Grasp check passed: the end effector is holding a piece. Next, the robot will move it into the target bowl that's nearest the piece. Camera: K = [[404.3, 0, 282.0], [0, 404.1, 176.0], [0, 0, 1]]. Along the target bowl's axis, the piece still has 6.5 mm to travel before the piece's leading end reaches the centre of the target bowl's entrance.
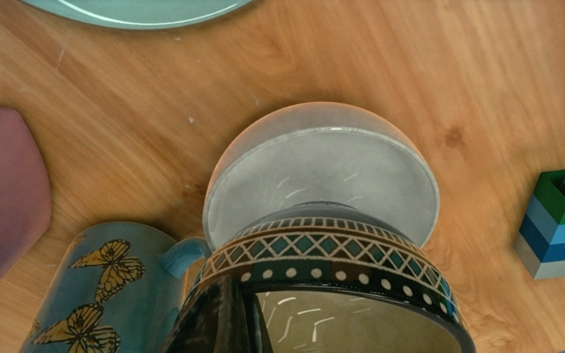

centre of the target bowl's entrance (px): [321, 227]
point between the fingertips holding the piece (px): [204, 304]
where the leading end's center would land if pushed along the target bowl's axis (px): [321, 227]
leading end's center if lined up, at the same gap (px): [323, 237]
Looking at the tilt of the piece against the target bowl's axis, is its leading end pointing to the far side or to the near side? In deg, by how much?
4.7° to the near side
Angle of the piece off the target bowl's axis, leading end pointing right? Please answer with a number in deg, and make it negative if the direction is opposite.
10.2
